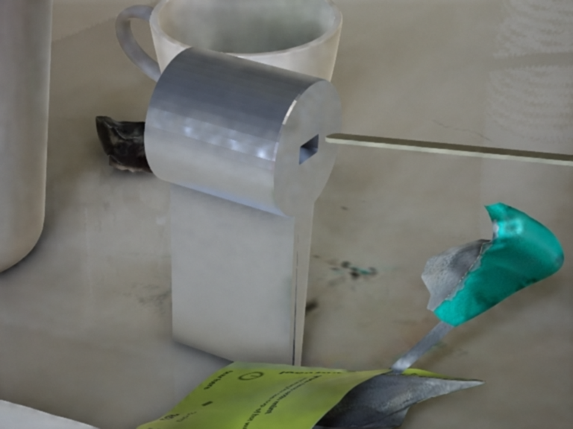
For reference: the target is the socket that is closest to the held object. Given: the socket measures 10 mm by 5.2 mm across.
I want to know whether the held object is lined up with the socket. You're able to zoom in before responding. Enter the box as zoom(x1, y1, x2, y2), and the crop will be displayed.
zoom(280, 70, 450, 240)
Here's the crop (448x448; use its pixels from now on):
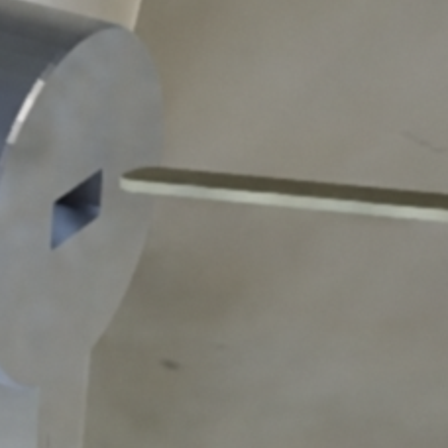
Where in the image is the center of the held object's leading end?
x=127, y=177
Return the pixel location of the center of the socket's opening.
x=76, y=209
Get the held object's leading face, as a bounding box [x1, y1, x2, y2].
[112, 165, 142, 190]
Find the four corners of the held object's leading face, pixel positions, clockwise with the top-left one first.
x=112, y=177, x=142, y=165, x=142, y=177, x=112, y=190
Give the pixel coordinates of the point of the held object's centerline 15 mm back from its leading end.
x=265, y=190
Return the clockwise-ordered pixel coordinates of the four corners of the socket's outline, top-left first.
x=52, y=202, x=102, y=167, x=99, y=215, x=50, y=251
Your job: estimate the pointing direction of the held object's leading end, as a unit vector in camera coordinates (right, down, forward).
[-0.85, -0.11, 0.51]
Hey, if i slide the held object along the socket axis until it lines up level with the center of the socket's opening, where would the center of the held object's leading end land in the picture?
x=76, y=163
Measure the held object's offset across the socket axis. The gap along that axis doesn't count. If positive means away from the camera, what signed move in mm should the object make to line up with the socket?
+3 mm
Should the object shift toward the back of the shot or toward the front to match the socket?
Toward the back
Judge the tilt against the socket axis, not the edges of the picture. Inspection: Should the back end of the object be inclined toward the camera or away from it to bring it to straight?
The back end should be inclined 6° away from the camera.
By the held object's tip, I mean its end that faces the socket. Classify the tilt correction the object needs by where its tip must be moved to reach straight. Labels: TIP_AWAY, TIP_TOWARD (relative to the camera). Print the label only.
TIP_TOWARD
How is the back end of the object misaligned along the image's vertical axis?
Tilted up
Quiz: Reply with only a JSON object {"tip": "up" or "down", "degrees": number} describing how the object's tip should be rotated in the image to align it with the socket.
{"tip": "up", "degrees": 9}
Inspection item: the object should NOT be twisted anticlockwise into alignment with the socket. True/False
False
